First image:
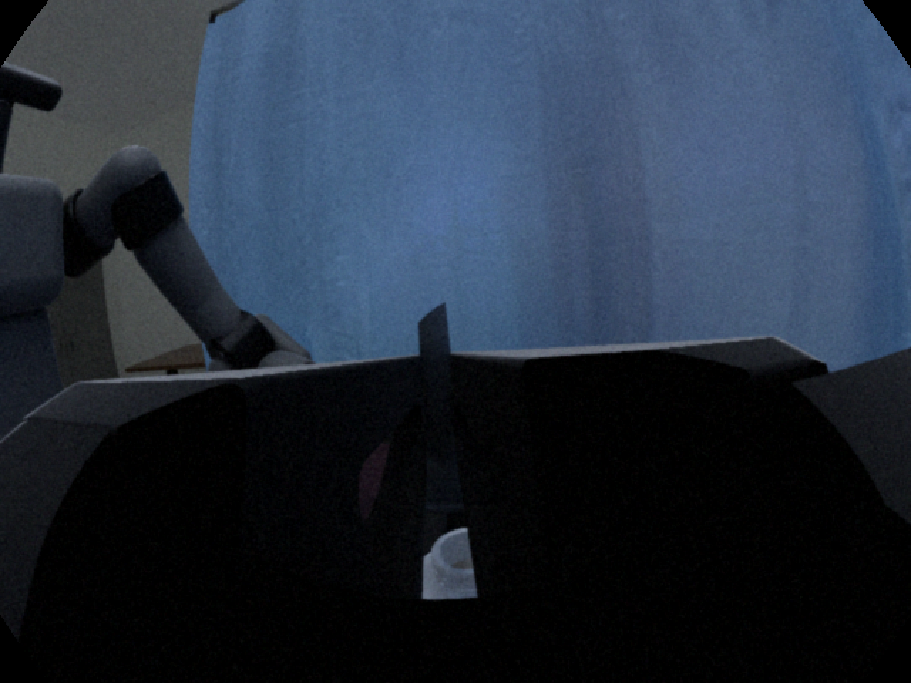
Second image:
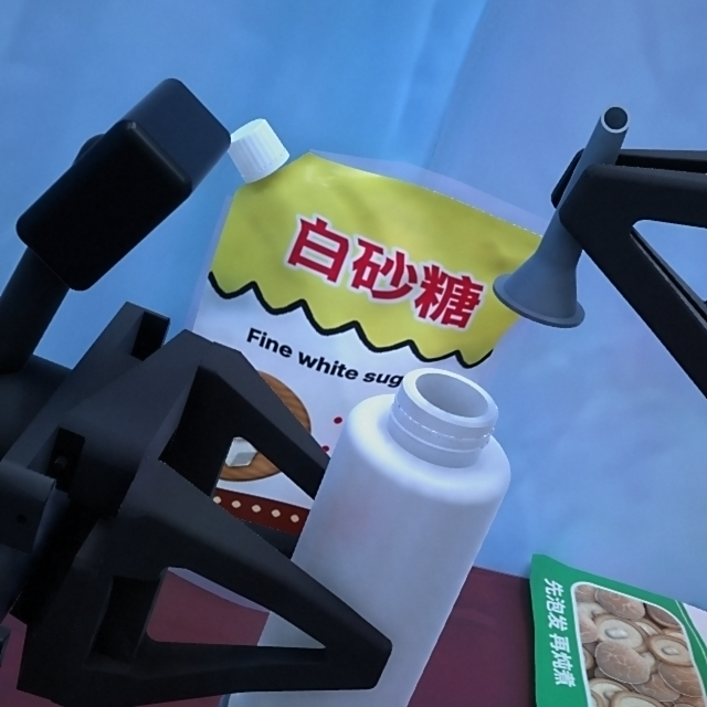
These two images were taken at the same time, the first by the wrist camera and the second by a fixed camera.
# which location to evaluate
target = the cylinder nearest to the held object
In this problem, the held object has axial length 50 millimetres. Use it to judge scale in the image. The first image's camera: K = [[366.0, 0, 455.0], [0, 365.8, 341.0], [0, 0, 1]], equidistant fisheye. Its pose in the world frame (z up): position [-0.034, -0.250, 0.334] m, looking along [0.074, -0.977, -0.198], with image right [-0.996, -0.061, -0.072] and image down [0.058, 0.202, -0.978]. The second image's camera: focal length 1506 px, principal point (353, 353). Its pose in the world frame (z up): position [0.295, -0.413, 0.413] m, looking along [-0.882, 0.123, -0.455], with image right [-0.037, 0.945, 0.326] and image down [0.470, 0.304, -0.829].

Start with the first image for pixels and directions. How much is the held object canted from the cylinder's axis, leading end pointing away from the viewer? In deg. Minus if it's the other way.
-1.2
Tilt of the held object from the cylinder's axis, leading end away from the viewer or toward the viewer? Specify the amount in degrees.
1.2° toward
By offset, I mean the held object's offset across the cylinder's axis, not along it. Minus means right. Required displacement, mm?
-5 mm
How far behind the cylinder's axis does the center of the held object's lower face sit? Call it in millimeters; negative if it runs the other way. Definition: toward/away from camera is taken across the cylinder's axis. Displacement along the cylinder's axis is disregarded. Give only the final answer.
-9
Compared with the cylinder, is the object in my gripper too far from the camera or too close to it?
It's too close to the camera.
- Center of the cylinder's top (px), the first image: (467, 549)
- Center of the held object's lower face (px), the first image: (446, 489)
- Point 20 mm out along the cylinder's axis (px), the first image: (464, 503)
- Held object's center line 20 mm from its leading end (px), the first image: (440, 422)
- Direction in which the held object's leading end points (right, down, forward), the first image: [0.06, 0.98, 0.18]
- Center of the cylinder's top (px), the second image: (452, 394)
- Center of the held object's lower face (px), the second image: (537, 302)
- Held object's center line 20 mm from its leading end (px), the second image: (569, 227)
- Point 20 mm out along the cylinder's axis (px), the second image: (482, 326)
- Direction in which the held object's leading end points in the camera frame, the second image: [-0.31, 0.84, 0.45]
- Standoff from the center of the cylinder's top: 32 mm
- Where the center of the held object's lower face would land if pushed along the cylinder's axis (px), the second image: (487, 413)
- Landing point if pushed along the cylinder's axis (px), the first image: (455, 568)
